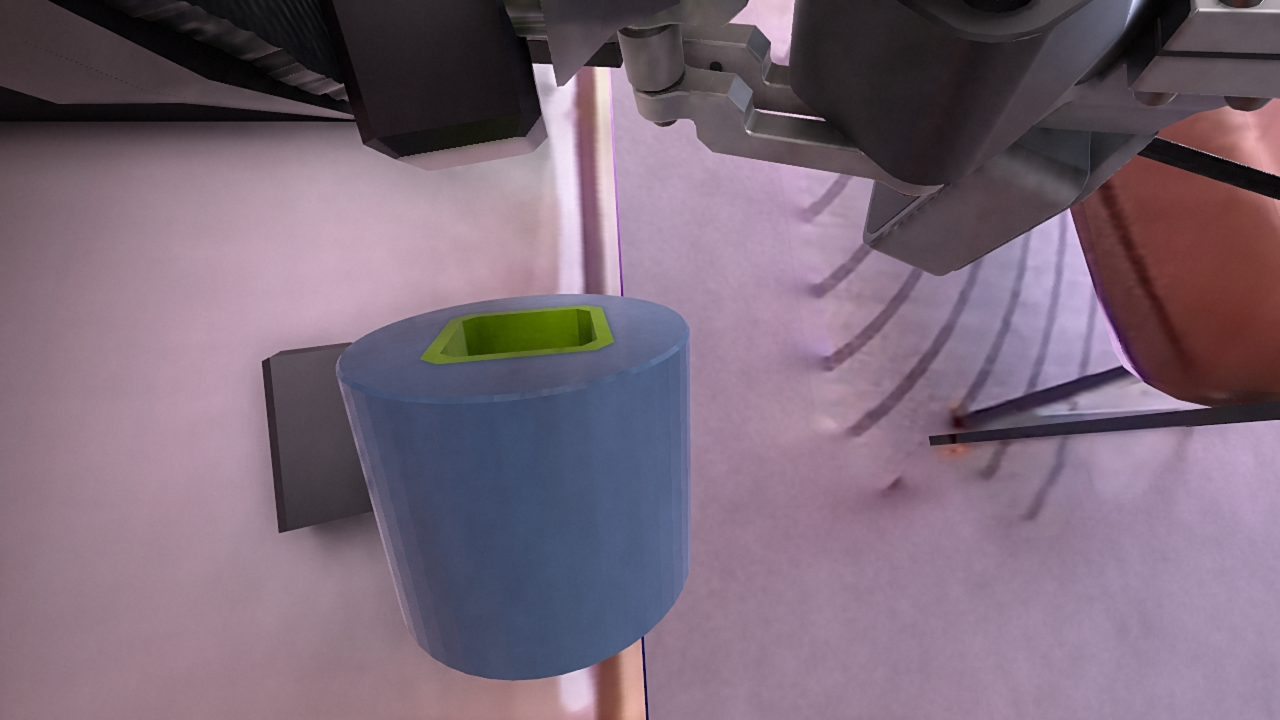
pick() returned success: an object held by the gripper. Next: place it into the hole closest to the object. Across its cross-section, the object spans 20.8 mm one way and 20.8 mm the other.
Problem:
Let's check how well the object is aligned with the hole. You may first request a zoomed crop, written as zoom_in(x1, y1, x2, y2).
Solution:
zoom_in(180, 0, 820, 640)
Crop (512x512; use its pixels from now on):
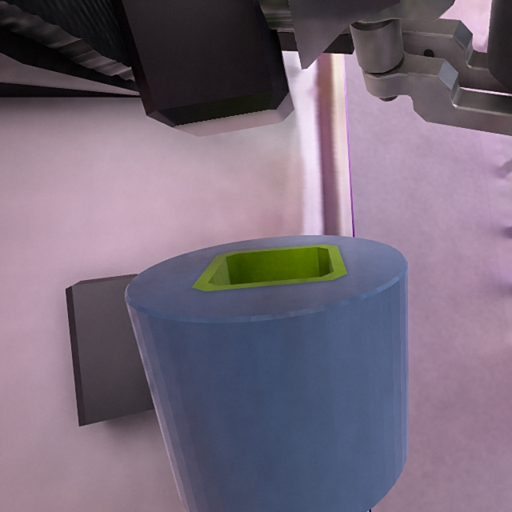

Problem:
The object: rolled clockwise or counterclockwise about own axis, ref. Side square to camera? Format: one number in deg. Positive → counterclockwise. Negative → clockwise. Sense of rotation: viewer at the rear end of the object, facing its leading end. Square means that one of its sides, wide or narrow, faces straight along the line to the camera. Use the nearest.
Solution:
-9

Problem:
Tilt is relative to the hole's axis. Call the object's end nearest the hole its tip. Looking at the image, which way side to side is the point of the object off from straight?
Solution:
Right

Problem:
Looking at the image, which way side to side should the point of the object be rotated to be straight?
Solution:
Left

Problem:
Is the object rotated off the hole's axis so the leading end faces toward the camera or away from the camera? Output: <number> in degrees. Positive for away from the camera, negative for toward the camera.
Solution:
-5

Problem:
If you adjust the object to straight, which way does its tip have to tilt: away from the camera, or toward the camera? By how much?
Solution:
Away from the camera, 5 degrees

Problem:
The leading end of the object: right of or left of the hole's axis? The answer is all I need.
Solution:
left

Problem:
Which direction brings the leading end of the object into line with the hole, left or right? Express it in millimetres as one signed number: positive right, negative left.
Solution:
4.0

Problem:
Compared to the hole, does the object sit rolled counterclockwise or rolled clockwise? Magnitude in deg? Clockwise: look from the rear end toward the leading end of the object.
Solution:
1° clockwise

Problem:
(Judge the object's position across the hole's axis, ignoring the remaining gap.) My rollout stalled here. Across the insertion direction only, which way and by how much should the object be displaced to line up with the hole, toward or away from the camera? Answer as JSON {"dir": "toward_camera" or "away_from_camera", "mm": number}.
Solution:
{"dir": "away_from_camera", "mm": 3.7}

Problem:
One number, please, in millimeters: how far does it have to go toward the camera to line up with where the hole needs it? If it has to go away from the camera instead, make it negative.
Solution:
-3.7 mm

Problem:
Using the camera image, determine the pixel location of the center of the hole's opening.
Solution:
(275, 263)

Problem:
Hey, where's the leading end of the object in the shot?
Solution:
(233, 124)

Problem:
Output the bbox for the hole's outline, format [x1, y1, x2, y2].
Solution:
[204, 246, 334, 287]

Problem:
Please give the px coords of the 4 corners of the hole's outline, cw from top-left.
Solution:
(227, 254), (327, 246), (334, 275), (204, 287)

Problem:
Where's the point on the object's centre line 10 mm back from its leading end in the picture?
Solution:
(216, 57)

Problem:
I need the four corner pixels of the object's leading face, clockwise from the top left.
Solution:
(150, 127), (288, 103), (294, 121), (191, 140)

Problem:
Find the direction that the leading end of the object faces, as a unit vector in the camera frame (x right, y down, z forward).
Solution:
[0.18, 0.94, 0.29]

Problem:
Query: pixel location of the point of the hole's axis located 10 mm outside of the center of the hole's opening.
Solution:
(268, 213)

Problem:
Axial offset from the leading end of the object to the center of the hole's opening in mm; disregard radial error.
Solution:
25.8 mm

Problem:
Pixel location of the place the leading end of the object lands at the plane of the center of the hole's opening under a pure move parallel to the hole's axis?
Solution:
(255, 271)
